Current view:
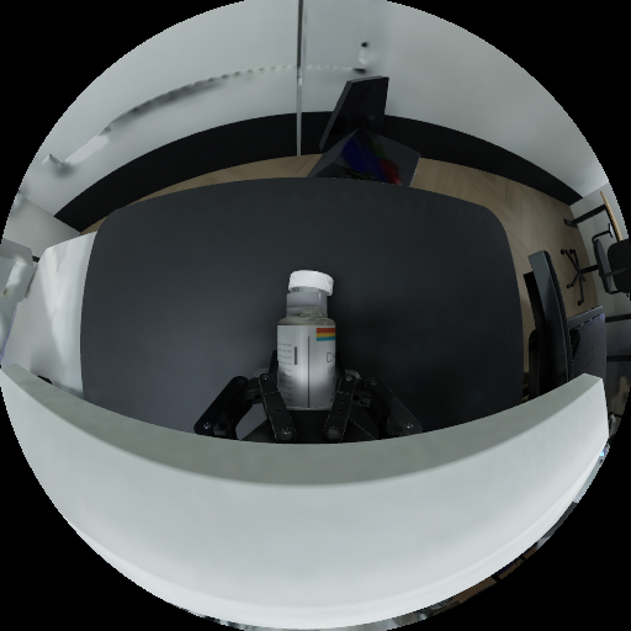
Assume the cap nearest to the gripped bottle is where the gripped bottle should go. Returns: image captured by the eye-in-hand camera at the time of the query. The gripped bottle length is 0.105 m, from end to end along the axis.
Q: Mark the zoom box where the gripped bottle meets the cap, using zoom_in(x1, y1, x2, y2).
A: zoom_in(180, 270, 350, 440)
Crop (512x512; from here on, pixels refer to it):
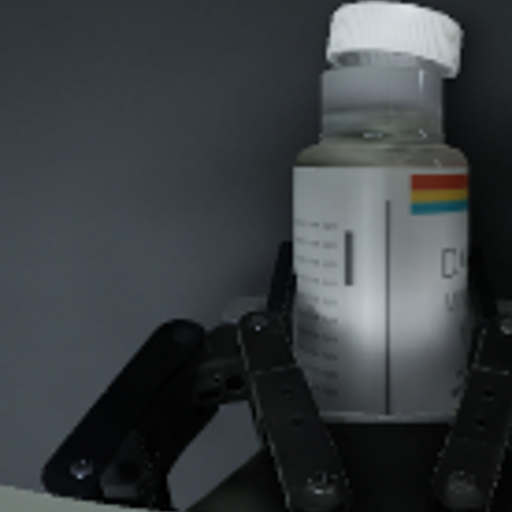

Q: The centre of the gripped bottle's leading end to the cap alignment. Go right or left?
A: right

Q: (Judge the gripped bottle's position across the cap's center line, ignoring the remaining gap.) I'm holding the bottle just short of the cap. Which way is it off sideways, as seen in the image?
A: Left.

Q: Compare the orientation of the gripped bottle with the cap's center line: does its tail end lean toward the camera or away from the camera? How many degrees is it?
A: 5° away

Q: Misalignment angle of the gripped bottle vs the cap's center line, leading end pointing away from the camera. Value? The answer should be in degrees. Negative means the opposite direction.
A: -5

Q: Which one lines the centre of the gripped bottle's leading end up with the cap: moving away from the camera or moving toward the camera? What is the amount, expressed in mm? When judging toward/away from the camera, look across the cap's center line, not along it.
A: Can't tell exactly from this view: probably between 3.0 mm away and 24.0 mm away. I'd look again from closer, or from another side.

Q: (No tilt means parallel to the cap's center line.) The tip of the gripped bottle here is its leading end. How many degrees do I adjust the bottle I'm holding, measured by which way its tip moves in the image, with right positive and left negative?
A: 7°

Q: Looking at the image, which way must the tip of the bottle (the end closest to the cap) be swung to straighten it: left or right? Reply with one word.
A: right

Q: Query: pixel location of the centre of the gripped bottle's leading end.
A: (382, 74)

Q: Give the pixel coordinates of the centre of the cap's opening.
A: (391, 67)

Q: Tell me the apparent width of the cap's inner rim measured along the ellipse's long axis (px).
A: 115

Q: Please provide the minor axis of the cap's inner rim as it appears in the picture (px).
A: 26

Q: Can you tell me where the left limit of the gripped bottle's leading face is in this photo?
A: (322, 74)

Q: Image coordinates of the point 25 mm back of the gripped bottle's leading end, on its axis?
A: (381, 160)

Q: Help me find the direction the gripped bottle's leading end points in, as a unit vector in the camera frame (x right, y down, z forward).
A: [0.01, -1.00, 0.04]

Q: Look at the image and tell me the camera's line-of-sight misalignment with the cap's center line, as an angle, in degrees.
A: 77

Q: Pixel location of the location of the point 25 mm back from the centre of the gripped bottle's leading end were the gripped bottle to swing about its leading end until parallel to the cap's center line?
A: (370, 159)

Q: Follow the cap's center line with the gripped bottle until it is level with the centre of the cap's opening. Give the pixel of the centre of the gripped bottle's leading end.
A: (384, 60)
